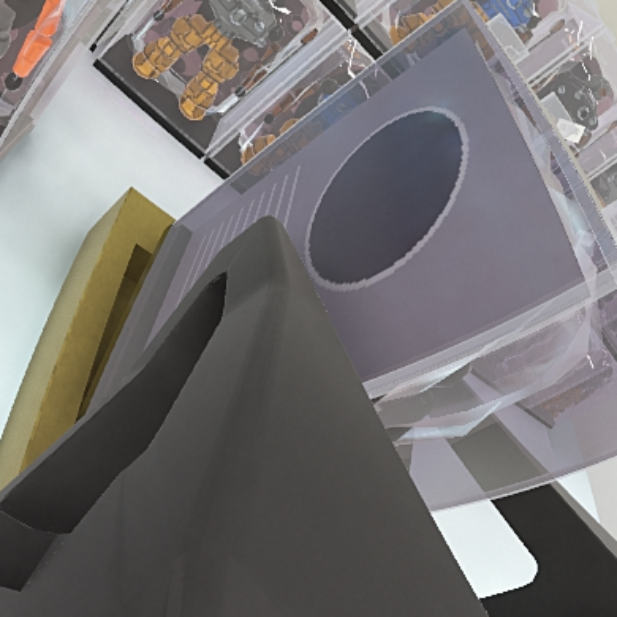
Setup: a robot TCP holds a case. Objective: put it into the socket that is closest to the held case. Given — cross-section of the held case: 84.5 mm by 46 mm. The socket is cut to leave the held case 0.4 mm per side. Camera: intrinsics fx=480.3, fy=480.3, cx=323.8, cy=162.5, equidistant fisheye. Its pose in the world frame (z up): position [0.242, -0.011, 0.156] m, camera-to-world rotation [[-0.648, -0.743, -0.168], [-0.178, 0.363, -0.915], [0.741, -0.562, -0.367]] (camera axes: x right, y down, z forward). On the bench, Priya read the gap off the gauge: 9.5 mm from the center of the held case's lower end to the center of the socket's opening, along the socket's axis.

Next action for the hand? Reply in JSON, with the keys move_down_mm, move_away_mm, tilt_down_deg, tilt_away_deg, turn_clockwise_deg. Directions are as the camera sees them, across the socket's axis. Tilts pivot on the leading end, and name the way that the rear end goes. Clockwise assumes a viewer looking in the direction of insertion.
{"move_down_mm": 0.1, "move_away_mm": 0.6, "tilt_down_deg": -2, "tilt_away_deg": 4, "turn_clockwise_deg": -5}

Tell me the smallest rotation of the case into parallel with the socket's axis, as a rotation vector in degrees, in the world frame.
[4, 1, 0]

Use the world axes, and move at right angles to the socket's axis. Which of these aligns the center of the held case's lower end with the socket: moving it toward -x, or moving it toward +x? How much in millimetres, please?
-x, 0.3 mm

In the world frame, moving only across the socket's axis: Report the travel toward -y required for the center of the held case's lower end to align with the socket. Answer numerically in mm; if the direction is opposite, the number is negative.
0.5

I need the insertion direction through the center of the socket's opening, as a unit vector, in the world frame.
[0.00, 0.00, -1.00]
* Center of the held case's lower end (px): [181, 372]
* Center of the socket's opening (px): [165, 381]
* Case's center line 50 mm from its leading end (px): [304, 315]
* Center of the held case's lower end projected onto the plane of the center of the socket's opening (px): [163, 381]
